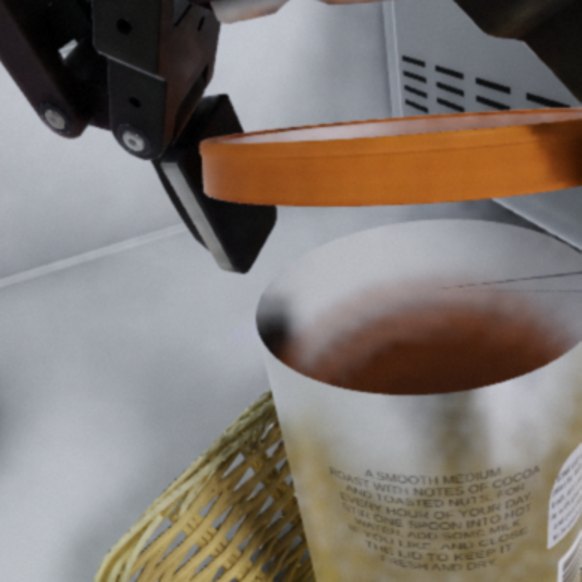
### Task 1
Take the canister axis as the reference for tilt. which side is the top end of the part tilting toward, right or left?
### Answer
right

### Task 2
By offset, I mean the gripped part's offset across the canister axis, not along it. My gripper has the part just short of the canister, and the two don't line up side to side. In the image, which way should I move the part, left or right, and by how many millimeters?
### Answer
Right, 2.0 mm

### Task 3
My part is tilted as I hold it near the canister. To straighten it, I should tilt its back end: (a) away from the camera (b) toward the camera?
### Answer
b

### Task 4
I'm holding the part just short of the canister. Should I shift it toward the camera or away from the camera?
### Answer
I should shift it away from the camera.

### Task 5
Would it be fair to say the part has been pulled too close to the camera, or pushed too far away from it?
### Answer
pulled

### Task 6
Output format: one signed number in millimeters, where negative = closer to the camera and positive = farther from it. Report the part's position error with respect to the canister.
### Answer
-3.1
